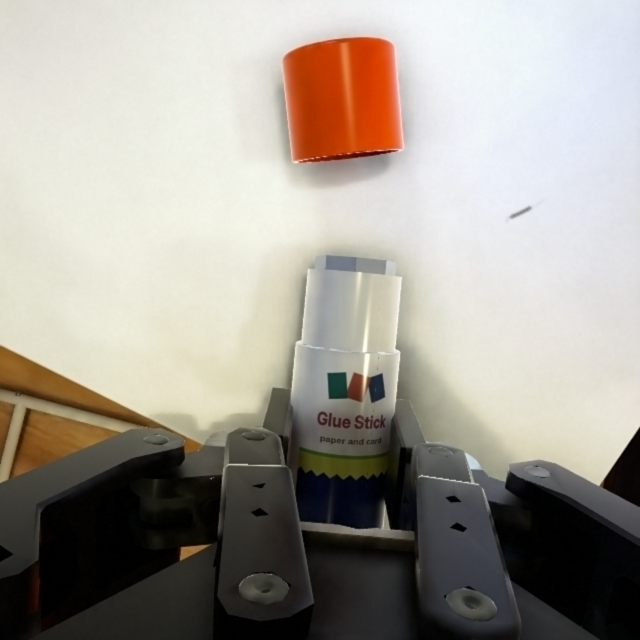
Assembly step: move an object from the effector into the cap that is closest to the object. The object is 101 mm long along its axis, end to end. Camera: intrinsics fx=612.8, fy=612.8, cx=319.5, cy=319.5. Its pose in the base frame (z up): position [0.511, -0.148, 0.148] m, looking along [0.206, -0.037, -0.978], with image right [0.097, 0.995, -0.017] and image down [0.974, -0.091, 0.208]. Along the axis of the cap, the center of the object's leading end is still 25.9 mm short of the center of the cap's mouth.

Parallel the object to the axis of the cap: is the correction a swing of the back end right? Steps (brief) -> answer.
Leading end at [355, 259]
50 mm back along its center line: [338, 448]
If it were straight, that would be at [373, 438]
The difference has a component of 34.5 px left
At about 3.7 px/mm, that's 34.5 / 3.7 = 9.3 mm
Its back end leans asin(9.3 / 50) = 11° that way, so its leading end points right
Answer: Yes
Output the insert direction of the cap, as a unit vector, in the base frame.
[-1.00, -0.01, 0.00]
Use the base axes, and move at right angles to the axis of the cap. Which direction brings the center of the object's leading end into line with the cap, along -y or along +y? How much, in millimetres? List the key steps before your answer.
Move right ≈ 0.4 mm, along [-0.01, 1.00, 0.03]
Move farther from the camera ≈ -1.6 mm, along [0.00, 0.03, -1.00]
y: 0.4 × 1.0 + -1.6 × 0.03 = 0.4 mm
Answer: +y, 0.4 mm
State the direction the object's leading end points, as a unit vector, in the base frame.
[-0.97, 0.18, -0.16]
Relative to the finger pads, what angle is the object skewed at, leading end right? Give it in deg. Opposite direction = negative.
0
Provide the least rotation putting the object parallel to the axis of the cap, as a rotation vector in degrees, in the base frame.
[0, 9, 11]
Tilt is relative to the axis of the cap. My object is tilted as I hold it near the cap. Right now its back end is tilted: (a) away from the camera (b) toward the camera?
b
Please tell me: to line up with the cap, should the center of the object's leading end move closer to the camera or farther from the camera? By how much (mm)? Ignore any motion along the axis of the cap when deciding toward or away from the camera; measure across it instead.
Unclear from this view: probably between 8.0 mm closer and 13.0 mm farther. I'd look again from closer, or from another side.
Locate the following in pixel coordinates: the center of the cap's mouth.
[347, 156]
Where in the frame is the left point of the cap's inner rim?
[296, 162]
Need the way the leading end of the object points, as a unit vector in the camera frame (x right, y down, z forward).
[0.09, -0.99, -0.05]
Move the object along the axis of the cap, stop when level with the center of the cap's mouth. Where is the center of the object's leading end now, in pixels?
[346, 156]
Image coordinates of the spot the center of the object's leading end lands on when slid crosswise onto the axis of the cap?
[357, 259]
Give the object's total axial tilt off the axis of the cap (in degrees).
14 deg
